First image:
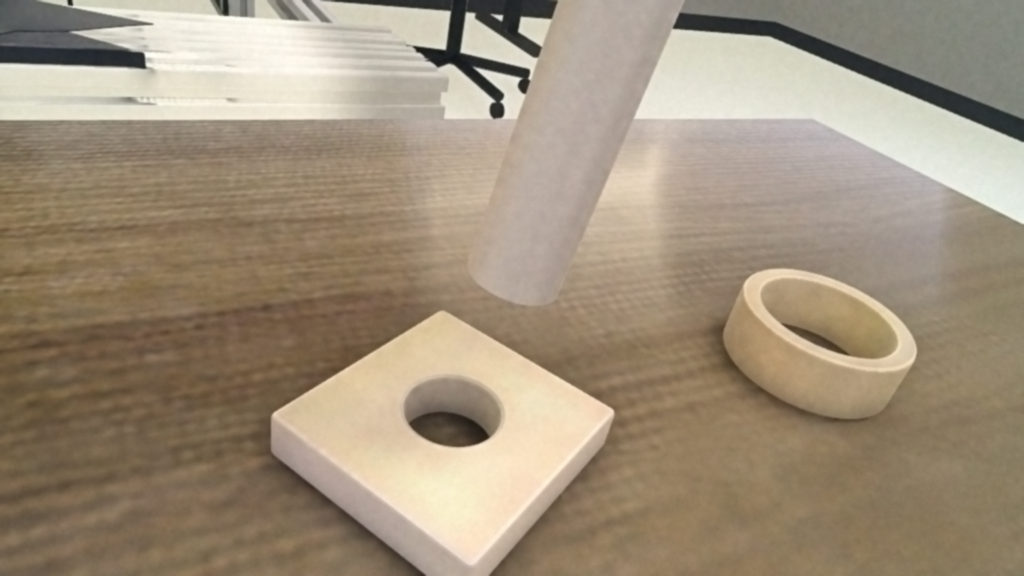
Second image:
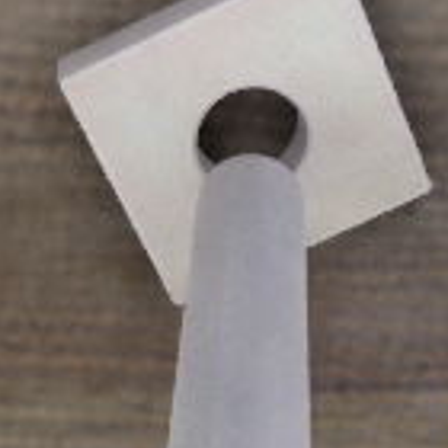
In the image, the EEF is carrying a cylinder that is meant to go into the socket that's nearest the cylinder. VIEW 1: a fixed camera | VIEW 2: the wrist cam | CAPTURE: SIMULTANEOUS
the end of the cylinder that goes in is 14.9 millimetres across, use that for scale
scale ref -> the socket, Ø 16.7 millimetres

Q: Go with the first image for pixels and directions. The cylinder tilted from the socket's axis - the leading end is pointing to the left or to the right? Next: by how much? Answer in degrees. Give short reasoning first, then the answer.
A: Leading end at (512, 279)
30 mm back along its center line: (584, 94)
If it were straight, that would be at (553, 90)
The difference has a component of 32.0 px to the right
At about 7.49 px/mm, that's 32.0 / 7.49 = 4.3 mm
Its back end leans asin(4.3 / 30) = 8° that way, so its leading end points to the left
Answer: 8 deg left
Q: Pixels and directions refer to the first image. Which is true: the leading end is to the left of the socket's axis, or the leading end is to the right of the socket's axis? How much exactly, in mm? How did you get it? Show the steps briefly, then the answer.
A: Leading end at (512, 279), socket at (453, 409)
Gap along the axis ≈ 29.0 mm
Pushed straight in, it lands at (482, 415)
Its miss has a component of 30.0 px to the right
Scale that way ≈ 5.64 px/mm
Offset = 30.0 / 5.64 = 5.3 mm
Answer: 5.3 mm right
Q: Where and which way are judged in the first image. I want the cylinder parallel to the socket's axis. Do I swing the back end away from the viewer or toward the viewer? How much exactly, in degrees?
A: 5 deg toward
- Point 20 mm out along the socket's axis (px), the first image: (470, 318)
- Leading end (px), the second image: (250, 204)
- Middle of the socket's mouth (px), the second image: (252, 142)
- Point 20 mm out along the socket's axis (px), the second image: (270, 197)
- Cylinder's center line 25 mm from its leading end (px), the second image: (244, 287)
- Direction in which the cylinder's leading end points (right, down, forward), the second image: [0.07, -0.57, 0.82]
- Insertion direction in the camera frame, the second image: [-0.09, -0.58, 0.81]
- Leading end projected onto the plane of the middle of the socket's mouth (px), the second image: (225, 123)
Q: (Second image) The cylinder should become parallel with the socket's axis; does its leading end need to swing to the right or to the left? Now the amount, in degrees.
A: 9 deg left
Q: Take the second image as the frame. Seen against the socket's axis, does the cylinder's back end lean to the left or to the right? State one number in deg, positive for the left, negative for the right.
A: +9
